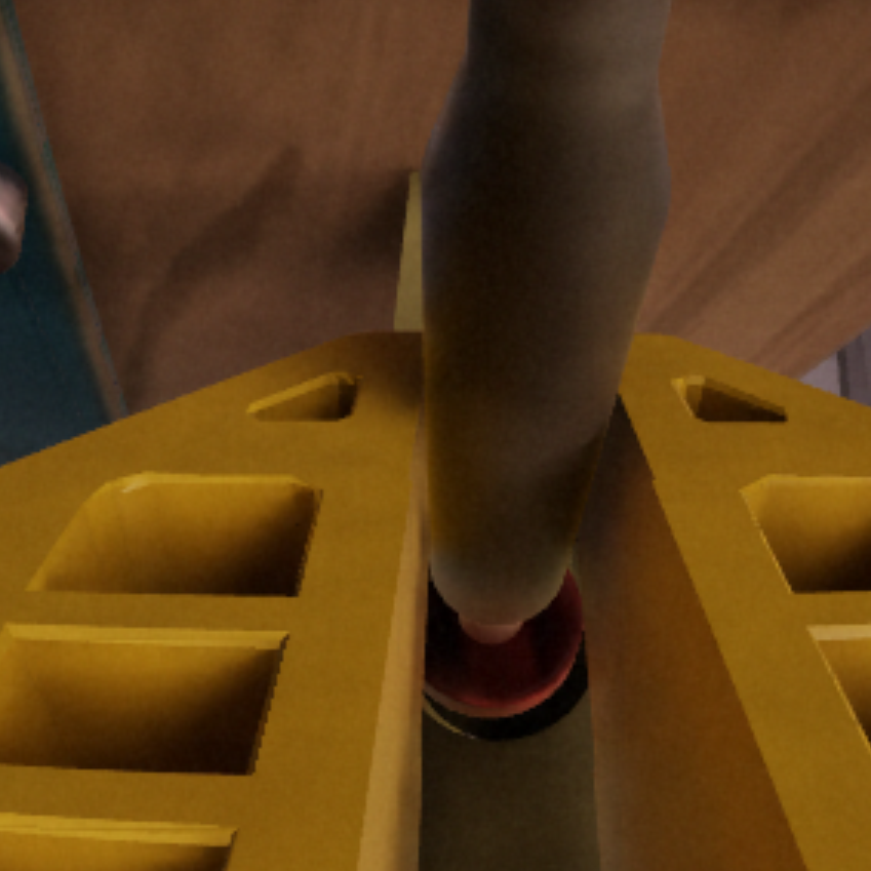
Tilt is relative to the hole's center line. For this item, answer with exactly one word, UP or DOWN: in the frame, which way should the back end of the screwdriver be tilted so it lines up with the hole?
DOWN

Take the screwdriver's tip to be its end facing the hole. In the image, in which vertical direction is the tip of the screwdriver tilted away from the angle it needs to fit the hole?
Down

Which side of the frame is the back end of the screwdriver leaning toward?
Right
